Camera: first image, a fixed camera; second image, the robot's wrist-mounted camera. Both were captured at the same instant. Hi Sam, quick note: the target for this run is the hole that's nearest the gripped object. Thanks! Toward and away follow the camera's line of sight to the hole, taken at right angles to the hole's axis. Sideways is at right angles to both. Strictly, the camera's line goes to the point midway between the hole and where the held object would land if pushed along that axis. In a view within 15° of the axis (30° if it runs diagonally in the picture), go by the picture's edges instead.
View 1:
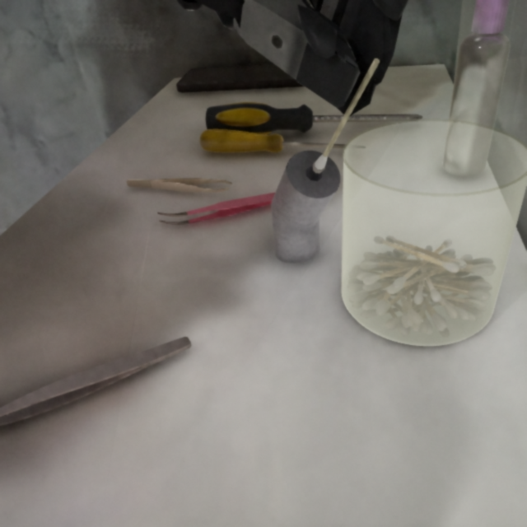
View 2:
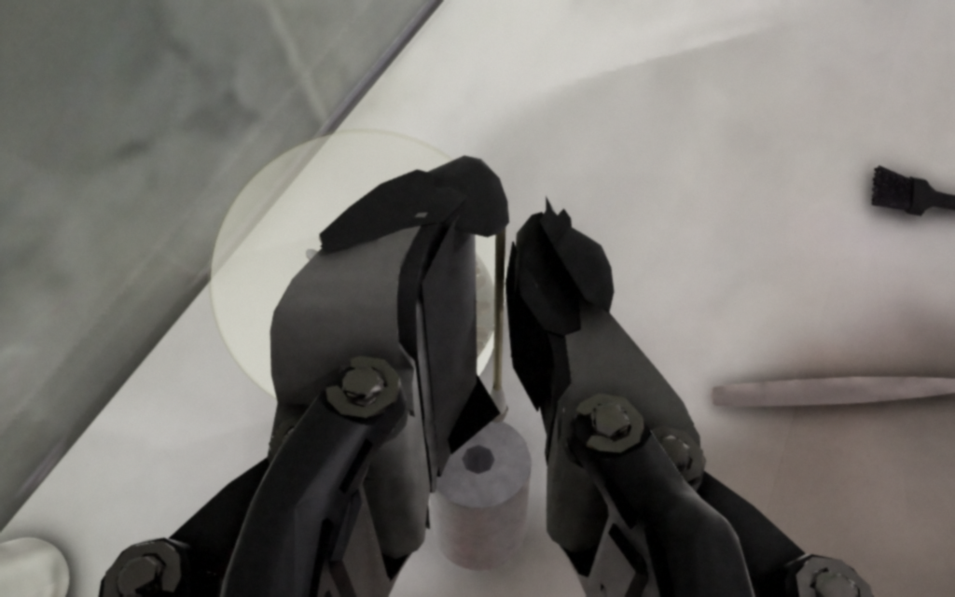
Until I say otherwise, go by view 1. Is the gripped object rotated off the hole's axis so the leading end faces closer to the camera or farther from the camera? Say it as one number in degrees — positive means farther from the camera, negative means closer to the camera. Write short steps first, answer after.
If it were straight, the gripped object would be seen about 37° from end-on
It's seen about 37° from end-on
Its rear end leans 37 - 37 = 0°
Answer: 0

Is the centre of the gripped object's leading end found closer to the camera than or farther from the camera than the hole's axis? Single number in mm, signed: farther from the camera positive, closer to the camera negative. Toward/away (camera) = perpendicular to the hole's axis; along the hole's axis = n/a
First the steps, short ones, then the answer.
View 1: leading end at [316, 170], hole at [313, 173]
View 2: leading end at [496, 418], hole at [478, 459]
Let g be the gap along the axis, d the offset away from view 1's camera, and s the offset to the right in view 1
s ≈ 0.5 mm
In view 1 it looks 1.8 mm out along the axis: 0.6 g + 0.8 d = 1.8
In view 2 it looks 10.0 mm out along the axis: 0.52 g - 0.53 d + 0.67 s = 10.0
Solving: g = 11.8 mm, d = -6.6 mm
Answer: -6.6
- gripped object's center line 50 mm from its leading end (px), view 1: [356, 98]
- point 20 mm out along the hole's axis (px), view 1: [326, 149]
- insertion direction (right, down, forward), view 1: [-0.19, 0.37, 0.91]
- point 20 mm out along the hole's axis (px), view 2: [477, 415]
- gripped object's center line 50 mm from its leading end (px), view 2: [499, 274]
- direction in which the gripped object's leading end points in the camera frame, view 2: [0.01, 0.72, 0.70]
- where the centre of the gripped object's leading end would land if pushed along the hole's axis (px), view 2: [496, 444]
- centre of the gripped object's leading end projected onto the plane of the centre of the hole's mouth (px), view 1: [309, 184]
